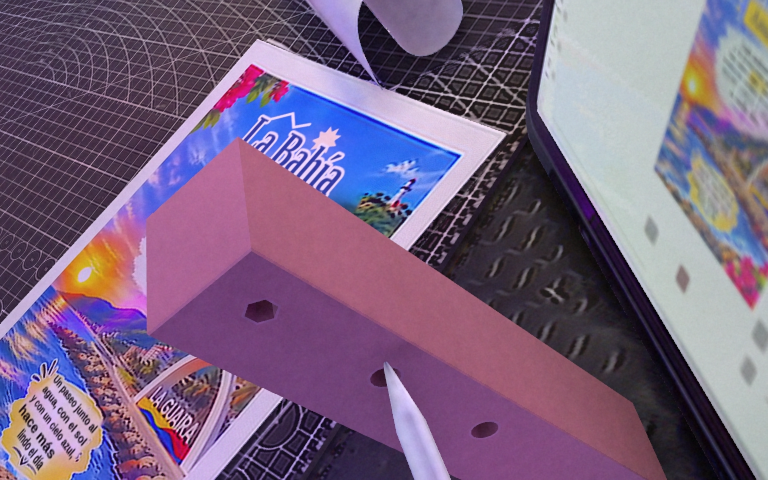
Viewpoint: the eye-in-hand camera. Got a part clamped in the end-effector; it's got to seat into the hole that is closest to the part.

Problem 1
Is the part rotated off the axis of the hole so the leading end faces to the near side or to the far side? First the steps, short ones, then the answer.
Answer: If it were straight, the part would be seen about 54° from end-on
It's seen about 45° from end-on
Its back end leans 54 - 45 = 9° to the near side, so its leading end points to the far side
So: Far side

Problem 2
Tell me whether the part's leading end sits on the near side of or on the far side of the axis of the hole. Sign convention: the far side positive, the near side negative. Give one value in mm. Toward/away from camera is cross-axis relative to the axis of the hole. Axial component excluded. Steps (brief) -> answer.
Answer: Leading end at (385, 363), hole at (385, 377)
Gap along the axis ≈ 3.1 mm
Pushed straight in, it lands at (382, 351)
Its miss has a component of 25.4 px to the near side
Scale that way ≈ 2.69 px/mm
Offset = 25.4 / 2.69 = 9.4 mm
So: -9.4

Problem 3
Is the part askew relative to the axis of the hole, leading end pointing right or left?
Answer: Left
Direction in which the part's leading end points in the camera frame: [-0.27, -0.56, 0.79]
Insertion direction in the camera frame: [-0.18, -0.70, 0.69]
